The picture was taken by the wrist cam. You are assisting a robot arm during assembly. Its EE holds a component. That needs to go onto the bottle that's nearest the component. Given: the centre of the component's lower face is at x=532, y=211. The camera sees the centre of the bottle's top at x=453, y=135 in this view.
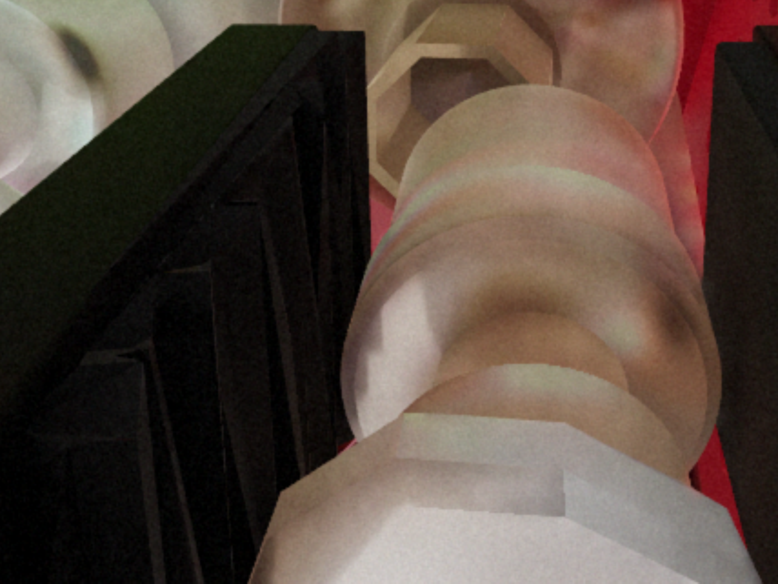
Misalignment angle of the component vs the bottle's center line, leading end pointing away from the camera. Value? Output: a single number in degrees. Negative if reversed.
-4

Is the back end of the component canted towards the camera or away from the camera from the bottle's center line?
away

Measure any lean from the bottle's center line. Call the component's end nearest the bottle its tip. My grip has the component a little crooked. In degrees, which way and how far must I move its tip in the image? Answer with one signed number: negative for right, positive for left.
-2°

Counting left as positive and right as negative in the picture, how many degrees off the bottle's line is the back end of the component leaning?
-2°
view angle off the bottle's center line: 20°
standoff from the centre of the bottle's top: 1.43 cm
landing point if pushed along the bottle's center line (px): x=539, y=156
